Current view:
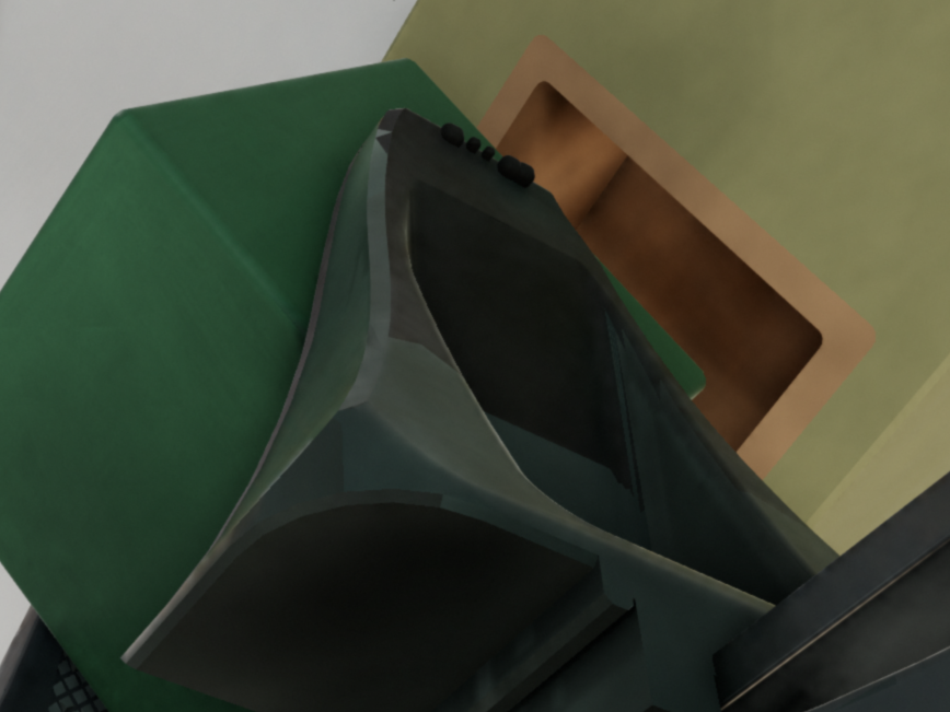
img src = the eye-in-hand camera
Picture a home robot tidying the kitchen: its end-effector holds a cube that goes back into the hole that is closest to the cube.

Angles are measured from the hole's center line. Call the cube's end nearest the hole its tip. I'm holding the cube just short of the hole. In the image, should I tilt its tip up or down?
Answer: Down
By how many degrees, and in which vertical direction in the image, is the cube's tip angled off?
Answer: 14° up
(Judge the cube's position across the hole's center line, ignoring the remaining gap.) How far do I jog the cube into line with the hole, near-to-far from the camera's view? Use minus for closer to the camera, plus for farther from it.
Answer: -3.8 mm
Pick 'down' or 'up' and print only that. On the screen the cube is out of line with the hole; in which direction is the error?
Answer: up
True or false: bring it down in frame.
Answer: True
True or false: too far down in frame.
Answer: False
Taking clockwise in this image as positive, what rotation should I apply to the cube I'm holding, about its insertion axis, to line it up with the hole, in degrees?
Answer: -10°
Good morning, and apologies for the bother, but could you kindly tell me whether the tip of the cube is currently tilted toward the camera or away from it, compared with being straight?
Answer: Away
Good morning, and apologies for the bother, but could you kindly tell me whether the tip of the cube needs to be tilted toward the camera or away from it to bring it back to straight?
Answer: Toward
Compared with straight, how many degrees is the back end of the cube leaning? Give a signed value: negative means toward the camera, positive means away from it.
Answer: -7°
